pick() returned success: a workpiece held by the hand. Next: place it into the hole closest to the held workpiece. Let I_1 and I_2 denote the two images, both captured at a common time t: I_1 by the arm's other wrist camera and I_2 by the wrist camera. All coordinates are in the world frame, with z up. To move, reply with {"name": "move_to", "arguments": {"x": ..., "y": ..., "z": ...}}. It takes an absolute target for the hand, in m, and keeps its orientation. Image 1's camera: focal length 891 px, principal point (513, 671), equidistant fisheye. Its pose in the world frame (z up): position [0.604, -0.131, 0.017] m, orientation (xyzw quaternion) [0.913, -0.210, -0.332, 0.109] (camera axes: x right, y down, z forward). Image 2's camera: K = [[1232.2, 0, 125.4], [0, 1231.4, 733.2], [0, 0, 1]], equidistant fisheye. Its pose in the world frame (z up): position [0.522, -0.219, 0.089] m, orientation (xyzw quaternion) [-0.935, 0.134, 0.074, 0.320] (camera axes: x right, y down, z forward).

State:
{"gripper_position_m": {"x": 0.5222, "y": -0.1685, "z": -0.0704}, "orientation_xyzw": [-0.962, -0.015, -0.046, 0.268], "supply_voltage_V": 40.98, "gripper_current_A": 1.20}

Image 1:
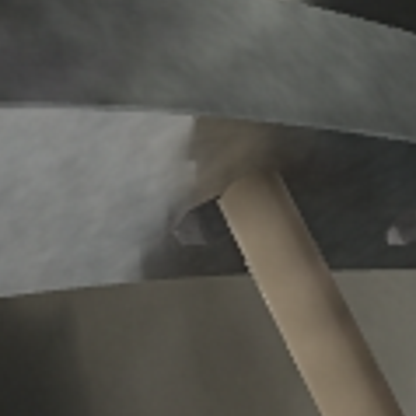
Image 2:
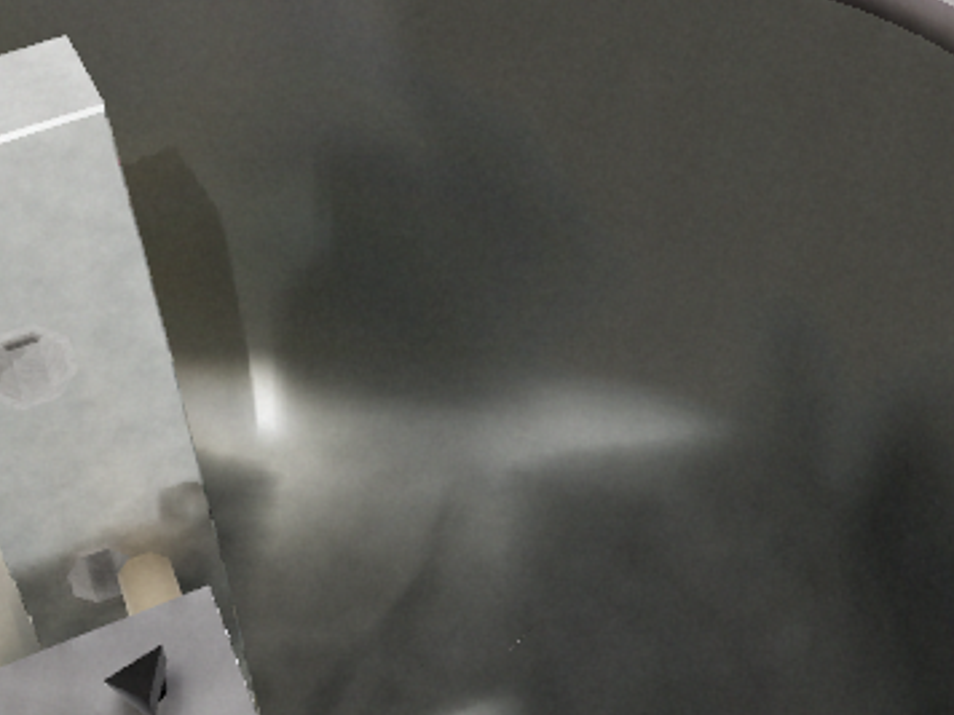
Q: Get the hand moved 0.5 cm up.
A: {"name": "move_to", "arguments": {"x": 0.5222, "y": -0.1685, "z": -0.0654}}
